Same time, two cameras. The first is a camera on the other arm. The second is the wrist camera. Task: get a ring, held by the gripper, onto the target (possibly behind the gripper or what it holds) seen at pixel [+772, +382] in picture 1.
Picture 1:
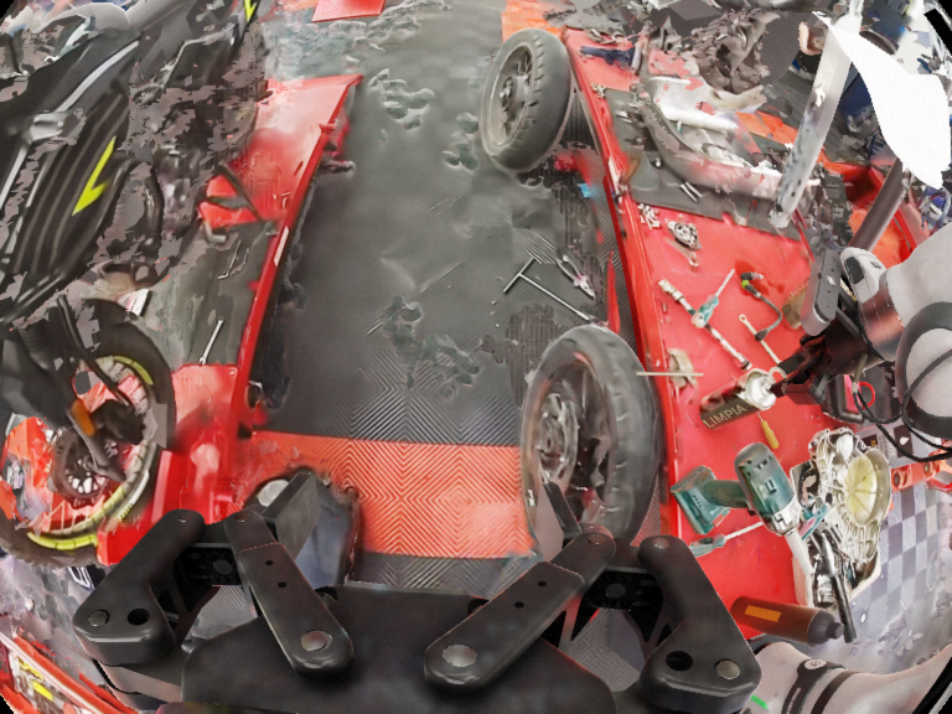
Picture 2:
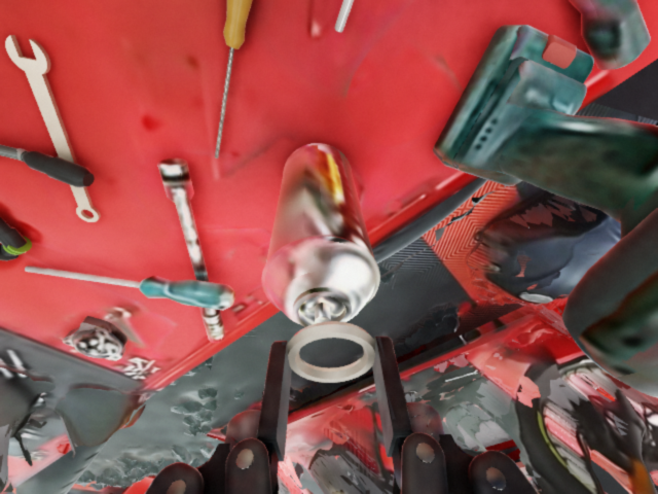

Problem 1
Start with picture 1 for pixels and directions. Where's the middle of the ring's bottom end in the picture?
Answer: [777, 381]
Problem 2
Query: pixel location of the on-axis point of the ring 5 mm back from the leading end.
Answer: [779, 379]
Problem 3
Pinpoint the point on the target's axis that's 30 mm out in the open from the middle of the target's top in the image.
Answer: [784, 376]
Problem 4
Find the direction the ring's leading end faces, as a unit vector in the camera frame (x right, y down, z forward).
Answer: [-0.07, 0.36, 0.93]
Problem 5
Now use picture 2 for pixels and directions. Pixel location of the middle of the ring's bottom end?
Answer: [331, 348]
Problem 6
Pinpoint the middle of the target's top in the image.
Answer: [322, 321]
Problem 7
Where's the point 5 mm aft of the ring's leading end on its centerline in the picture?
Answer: [331, 358]
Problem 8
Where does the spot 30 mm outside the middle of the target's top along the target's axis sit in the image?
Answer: [325, 382]
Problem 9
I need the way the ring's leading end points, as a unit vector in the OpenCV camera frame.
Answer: [-0.03, -0.60, 0.80]
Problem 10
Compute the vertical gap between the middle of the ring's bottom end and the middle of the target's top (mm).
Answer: 14.6 mm
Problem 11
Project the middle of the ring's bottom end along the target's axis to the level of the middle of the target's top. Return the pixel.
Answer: [329, 322]
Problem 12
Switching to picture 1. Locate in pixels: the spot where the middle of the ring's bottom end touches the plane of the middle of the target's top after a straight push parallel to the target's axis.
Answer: [771, 384]
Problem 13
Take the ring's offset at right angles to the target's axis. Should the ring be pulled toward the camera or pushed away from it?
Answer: pushed
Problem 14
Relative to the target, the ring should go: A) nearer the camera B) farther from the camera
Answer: B
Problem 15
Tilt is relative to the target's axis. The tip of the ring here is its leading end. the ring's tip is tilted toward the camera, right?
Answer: yes
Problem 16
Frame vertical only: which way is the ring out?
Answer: Toward the bottom
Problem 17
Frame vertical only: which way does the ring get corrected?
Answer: Toward the top
